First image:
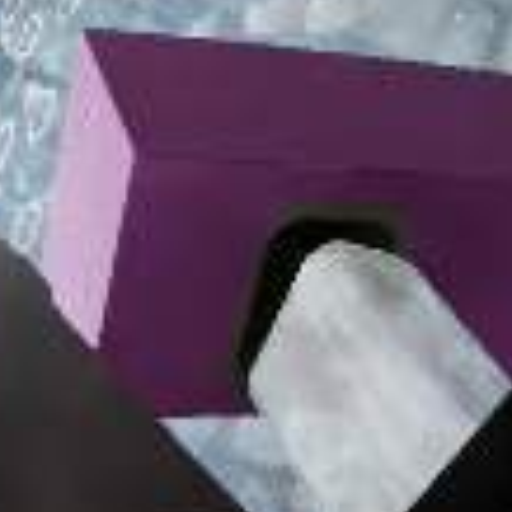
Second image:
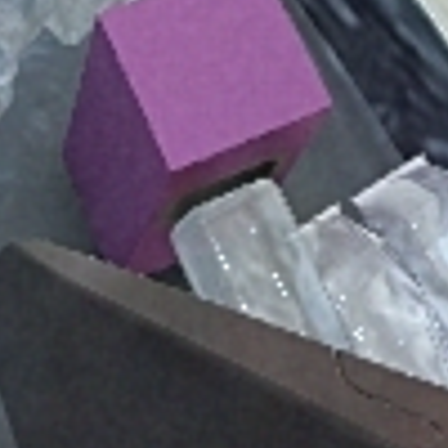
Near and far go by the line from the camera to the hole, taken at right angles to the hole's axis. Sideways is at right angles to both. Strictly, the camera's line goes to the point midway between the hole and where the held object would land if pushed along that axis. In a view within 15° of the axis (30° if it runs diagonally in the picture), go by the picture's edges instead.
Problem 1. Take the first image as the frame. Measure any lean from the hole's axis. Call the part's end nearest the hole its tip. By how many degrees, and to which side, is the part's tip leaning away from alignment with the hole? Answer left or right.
4 degrees, left
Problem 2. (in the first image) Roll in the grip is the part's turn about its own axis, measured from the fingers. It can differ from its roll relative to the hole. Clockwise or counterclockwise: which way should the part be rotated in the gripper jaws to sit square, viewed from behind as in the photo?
Clockwise
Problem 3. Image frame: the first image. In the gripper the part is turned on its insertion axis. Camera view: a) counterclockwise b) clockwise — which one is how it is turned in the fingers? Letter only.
a
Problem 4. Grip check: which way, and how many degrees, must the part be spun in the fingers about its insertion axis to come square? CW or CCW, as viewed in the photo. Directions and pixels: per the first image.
CW 14°
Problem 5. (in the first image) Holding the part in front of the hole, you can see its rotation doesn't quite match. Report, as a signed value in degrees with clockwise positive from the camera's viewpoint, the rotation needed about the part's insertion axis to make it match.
-13 degrees
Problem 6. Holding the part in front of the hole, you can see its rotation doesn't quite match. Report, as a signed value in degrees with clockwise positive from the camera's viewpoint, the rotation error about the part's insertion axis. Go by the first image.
+13 degrees
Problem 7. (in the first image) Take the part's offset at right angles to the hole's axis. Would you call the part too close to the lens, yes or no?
No
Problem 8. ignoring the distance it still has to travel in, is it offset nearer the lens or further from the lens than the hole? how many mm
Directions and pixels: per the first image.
further from the lens, 2.8 mm
